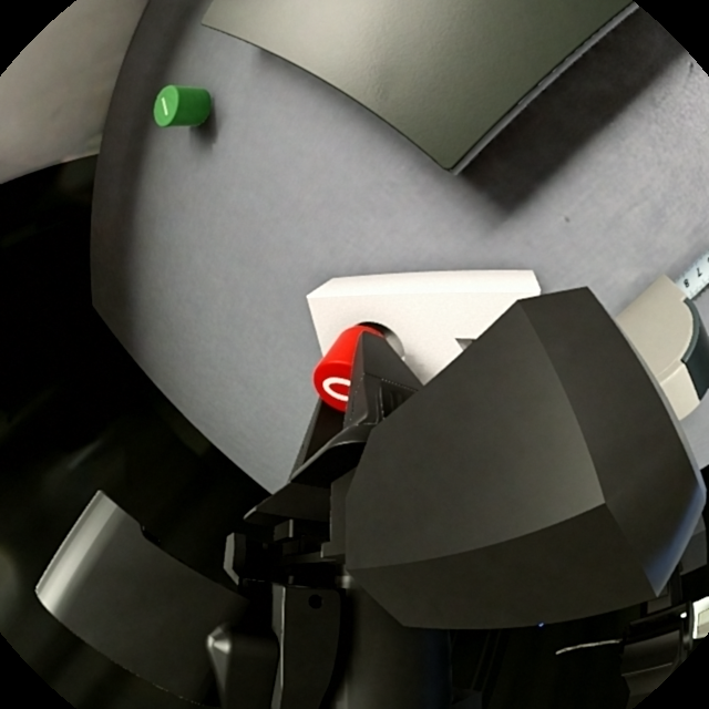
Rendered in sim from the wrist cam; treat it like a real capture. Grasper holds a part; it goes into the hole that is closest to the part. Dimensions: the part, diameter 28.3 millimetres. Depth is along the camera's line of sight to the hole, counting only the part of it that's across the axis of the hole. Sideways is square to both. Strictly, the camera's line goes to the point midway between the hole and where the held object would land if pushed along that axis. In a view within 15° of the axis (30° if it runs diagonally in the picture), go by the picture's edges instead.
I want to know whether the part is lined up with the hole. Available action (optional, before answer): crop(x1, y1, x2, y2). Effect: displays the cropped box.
crop(310, 270, 440, 400)
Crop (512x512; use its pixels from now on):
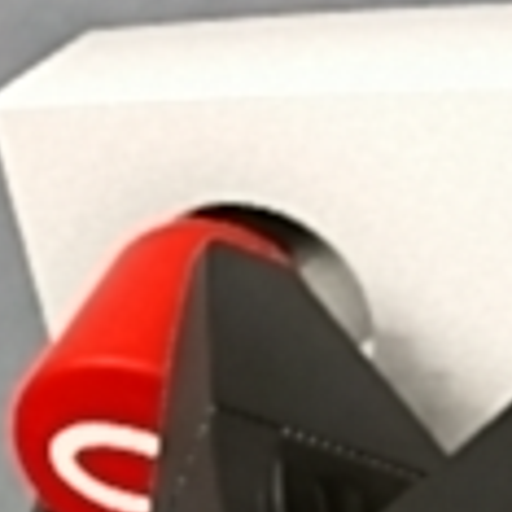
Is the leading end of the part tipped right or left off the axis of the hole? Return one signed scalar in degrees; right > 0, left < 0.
-5
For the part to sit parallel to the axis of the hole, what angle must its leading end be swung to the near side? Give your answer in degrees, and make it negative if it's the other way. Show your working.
Leading end at (215, 318)
20 mm back along its center line: (158, 421)
If it were straight, that would be at (145, 410)
The difference has a component of 1.9 px to the far side
At about 6.67 px/mm, that's 1.9 / 6.67 = 0.3 mm
Its tail end leans asin(0.3 / 20) = 1° that way, so its leading end points to the near side
=> -1
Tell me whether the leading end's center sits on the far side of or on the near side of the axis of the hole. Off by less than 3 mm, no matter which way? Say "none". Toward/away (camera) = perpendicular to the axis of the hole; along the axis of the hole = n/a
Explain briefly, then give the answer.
Leading end at (215, 318), hole at (251, 316)
Gap along the axis ≈ 6.8 mm
Pushed straight in, it lands at (235, 291)
Its miss has a component of 11.0 px to the near side
Scale that way ≈ 6.38 px/mm
Offset = 11.0 / 6.38 = 1.7 mm
=> none
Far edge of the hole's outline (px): (194, 392)
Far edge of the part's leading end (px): (164, 387)
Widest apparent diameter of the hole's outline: 253 px
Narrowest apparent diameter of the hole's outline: 201 px
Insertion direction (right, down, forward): [0.40, -0.50, 0.76]
